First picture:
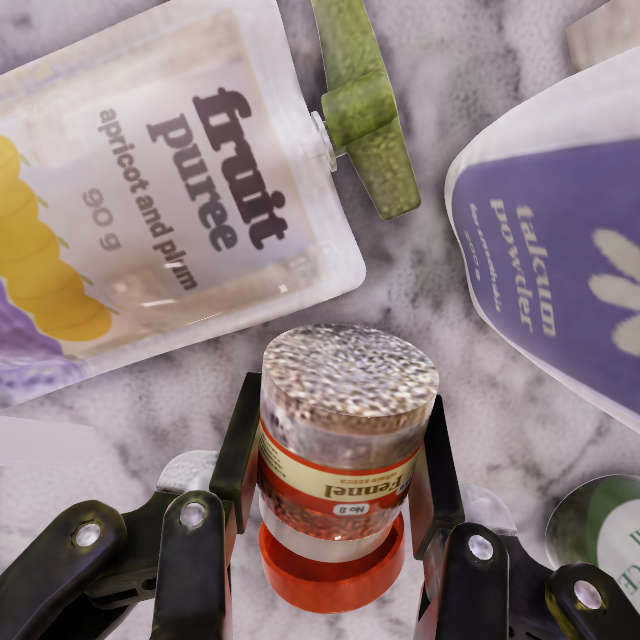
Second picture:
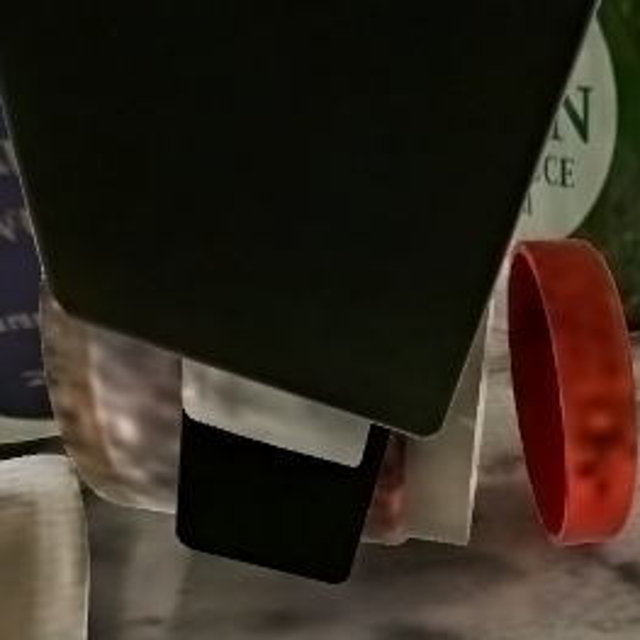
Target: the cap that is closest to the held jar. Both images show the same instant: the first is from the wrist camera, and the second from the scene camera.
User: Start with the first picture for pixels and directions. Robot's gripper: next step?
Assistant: Swing the held jar's rear end 13 degrees to the left and 11 degrees further from the camera, pivoting on its leading end. Shift the held jar 0.7 mm nearer to the camera. Then push it straight in.
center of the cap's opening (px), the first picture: (330, 523)
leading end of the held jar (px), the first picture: (326, 498)
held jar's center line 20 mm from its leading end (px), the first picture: (335, 447)
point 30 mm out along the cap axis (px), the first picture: (318, 435)
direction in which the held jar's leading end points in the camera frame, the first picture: [-0.12, 0.90, 0.43]
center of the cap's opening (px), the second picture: (535, 403)
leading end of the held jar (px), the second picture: (481, 412)
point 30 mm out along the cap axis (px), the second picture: (328, 421)
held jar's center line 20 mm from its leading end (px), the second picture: (341, 387)
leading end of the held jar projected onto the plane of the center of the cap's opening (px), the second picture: (535, 407)
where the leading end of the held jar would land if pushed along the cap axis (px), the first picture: (329, 521)
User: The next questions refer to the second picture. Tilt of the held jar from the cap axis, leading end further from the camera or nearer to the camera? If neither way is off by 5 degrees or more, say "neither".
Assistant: nearer
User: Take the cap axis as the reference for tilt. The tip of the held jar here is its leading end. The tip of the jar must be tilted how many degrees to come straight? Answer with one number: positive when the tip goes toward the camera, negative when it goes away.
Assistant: -7°
